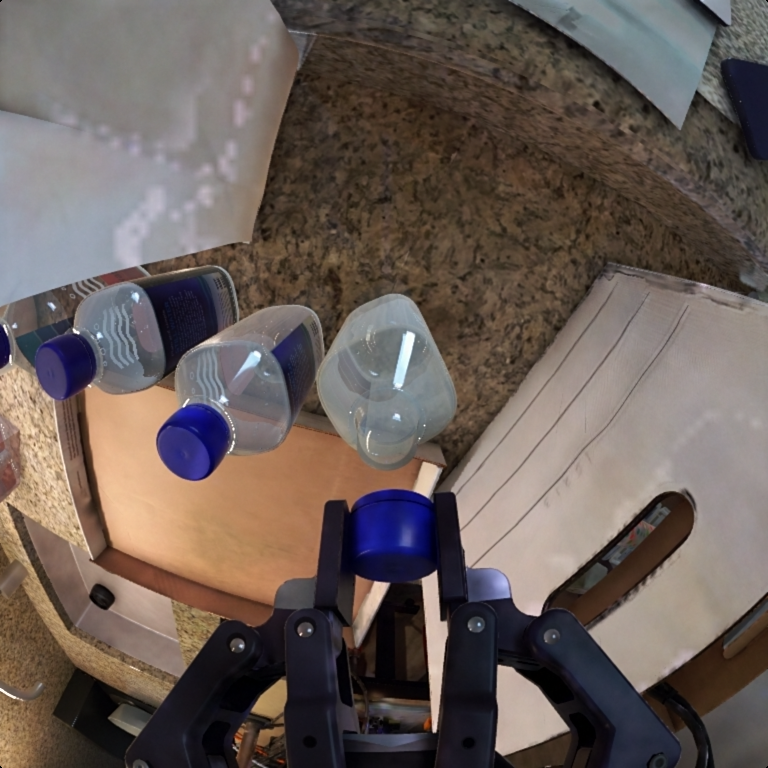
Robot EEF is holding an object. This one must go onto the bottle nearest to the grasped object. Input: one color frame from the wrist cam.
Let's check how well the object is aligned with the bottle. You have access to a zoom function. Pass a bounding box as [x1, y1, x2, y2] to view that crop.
[220, 390, 490, 660]
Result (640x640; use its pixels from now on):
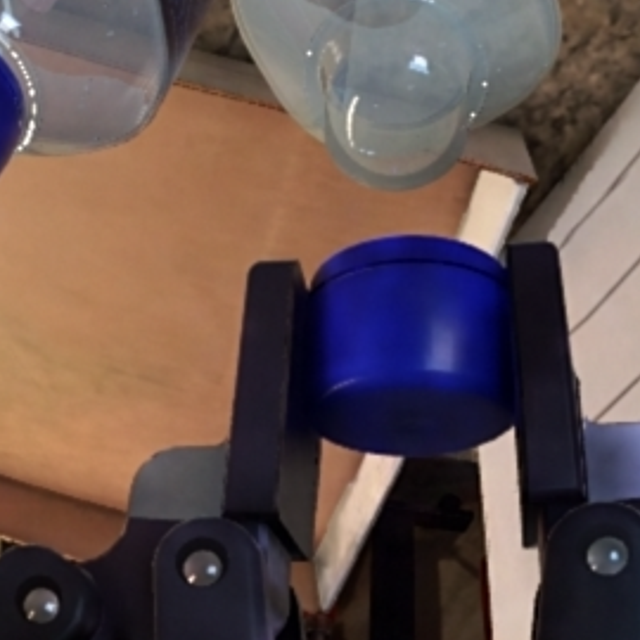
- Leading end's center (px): (410, 286)
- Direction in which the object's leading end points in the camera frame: [0.00, -0.65, 0.76]
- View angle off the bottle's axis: 30°
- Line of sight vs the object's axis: 60°
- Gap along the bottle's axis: 23.5 mm
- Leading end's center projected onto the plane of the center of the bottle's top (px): (409, 194)
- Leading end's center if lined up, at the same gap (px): (394, 219)
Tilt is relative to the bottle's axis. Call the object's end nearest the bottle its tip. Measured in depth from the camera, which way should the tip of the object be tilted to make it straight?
Away from the camera
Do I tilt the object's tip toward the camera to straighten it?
No.
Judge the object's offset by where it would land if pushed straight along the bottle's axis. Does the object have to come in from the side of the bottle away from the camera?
Yes
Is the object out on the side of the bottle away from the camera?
Yes
